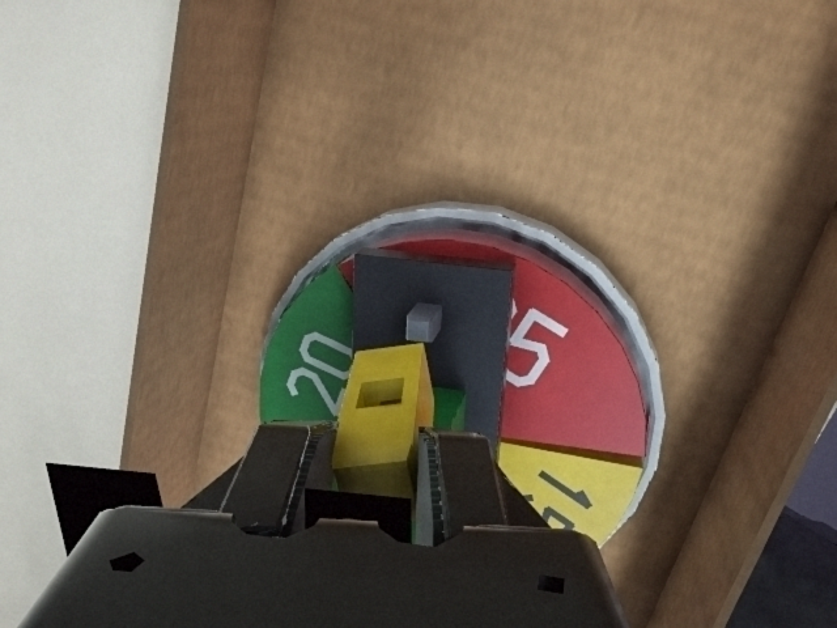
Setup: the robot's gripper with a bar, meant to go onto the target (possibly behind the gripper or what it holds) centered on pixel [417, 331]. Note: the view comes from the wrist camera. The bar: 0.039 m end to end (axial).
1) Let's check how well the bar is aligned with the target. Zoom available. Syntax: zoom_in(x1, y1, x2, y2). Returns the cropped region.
zoom_in(300, 310, 480, 490)
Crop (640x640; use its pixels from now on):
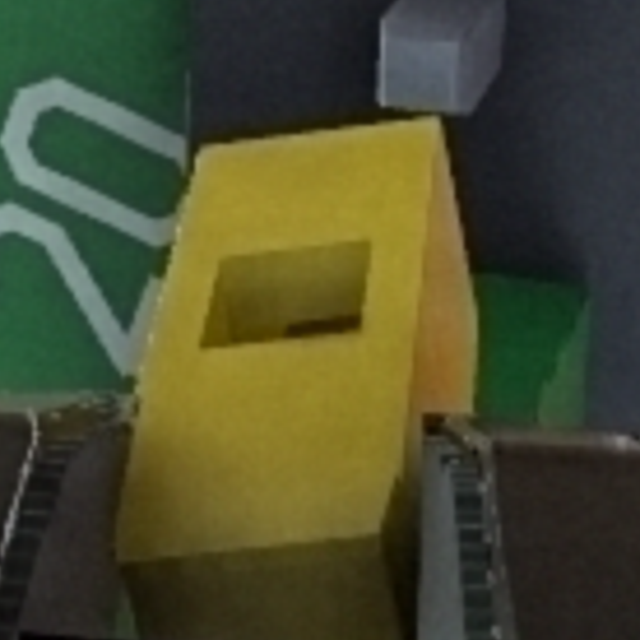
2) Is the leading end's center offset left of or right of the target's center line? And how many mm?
right, 1.5 mm
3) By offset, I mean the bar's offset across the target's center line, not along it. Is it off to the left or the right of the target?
right
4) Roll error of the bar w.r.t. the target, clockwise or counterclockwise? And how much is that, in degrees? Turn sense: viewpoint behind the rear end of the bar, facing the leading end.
counterclockwise, 11 deg
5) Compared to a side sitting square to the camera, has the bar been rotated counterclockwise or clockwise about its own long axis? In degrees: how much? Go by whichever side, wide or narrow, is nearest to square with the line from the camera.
counterclockwise, 18 deg
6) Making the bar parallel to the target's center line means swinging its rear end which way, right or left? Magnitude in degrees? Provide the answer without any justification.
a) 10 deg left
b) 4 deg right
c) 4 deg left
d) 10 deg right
a
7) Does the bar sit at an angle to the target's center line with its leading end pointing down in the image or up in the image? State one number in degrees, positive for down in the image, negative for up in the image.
-7
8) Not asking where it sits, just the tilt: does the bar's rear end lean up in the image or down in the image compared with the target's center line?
down
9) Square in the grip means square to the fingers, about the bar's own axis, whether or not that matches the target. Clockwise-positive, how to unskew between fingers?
+13°
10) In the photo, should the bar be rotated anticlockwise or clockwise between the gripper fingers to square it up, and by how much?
It should be rotated 13° clockwise between the fingers.
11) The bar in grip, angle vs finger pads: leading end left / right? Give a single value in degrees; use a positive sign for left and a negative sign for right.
-3
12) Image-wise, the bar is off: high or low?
Low
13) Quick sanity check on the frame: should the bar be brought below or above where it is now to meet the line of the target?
Above
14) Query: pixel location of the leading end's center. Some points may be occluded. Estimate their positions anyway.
[340, 235]
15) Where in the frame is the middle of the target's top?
[419, 75]
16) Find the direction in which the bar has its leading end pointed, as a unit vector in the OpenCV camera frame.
[0.05, -0.42, 0.91]
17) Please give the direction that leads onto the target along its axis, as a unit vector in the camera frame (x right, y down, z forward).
[0.23, -0.30, 0.93]
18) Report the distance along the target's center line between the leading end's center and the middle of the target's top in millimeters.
26.5 mm
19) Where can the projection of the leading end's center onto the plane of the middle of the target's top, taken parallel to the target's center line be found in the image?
[442, 88]
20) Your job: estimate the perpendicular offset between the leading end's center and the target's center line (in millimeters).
1.7 mm
